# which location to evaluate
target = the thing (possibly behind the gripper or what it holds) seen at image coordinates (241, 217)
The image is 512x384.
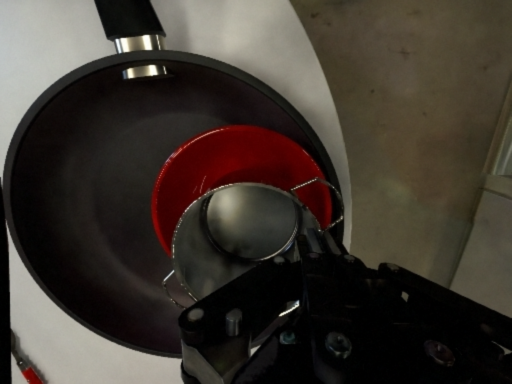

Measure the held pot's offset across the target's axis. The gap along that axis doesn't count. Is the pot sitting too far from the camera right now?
No
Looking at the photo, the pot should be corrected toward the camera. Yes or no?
No
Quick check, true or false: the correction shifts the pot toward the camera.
False
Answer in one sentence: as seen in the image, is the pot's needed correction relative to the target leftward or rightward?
Its needed correction is leftward.
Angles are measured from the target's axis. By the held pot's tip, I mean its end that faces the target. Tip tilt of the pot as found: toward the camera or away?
As found, the tip is tilted 4° away from the camera.
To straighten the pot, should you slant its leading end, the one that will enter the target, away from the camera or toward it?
toward
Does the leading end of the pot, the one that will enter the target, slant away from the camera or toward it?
away
